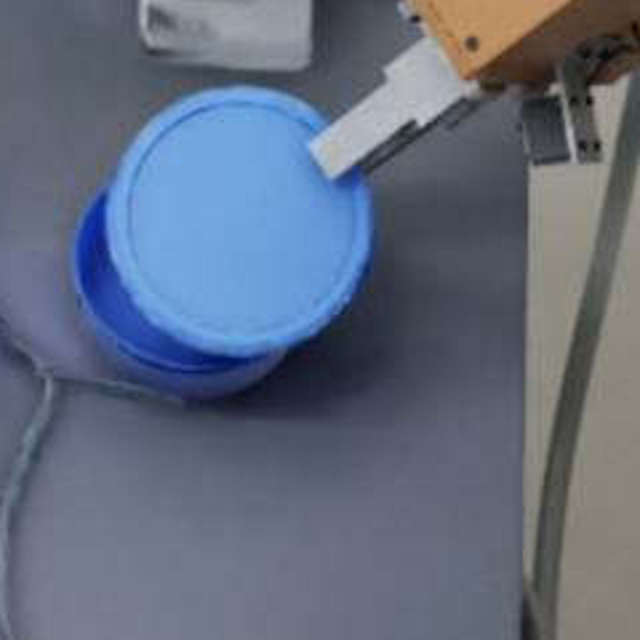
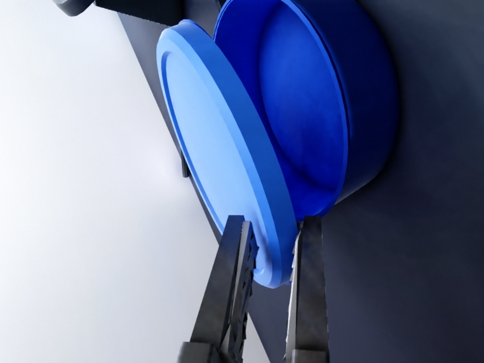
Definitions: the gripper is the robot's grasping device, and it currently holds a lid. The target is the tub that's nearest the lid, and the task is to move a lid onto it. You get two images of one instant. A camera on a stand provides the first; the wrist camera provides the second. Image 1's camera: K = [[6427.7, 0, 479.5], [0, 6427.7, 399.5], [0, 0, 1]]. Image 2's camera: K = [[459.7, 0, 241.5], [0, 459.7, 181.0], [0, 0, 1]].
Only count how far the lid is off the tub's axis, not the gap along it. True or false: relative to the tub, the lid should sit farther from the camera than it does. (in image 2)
True
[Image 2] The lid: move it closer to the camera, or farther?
Farther
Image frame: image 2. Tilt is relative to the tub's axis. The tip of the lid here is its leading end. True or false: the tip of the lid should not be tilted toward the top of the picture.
True
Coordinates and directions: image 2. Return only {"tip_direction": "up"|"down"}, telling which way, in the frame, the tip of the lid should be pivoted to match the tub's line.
{"tip_direction": "down"}
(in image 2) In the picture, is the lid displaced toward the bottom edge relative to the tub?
Yes
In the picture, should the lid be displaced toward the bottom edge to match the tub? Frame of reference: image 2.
No
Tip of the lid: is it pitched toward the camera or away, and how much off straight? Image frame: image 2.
Toward, 10°
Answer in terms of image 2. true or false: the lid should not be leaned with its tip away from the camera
false
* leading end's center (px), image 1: [239, 224]
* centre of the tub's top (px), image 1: [195, 259]
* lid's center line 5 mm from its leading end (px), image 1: [240, 219]
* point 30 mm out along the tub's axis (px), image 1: [201, 215]
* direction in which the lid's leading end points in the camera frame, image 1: [-0.12, 0.32, 0.94]
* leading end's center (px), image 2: [230, 157]
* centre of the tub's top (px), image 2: [266, 109]
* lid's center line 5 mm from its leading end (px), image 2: [217, 162]
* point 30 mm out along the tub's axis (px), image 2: [196, 130]
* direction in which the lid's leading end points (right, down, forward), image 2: [0.89, -0.38, 0.23]
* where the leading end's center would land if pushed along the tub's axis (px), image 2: [284, 139]
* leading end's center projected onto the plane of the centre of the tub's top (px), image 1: [234, 257]
